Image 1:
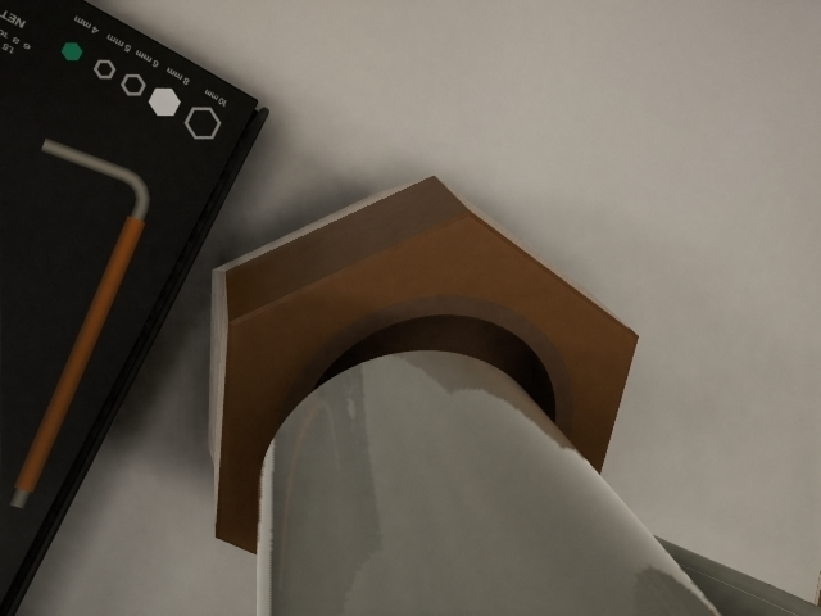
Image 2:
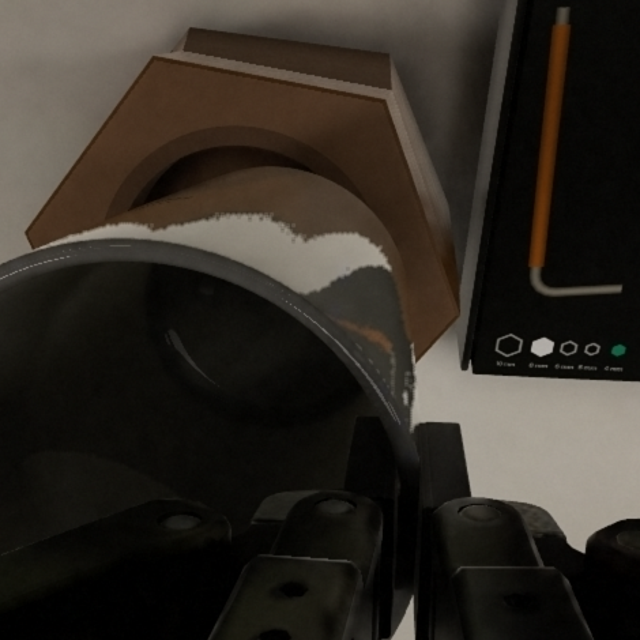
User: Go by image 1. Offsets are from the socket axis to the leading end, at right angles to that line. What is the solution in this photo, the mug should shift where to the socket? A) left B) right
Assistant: B
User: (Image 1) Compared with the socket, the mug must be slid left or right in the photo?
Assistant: Right
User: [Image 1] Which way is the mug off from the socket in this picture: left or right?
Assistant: left
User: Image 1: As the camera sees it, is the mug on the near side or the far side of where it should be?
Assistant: the near side
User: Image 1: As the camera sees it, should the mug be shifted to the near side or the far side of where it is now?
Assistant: the far side
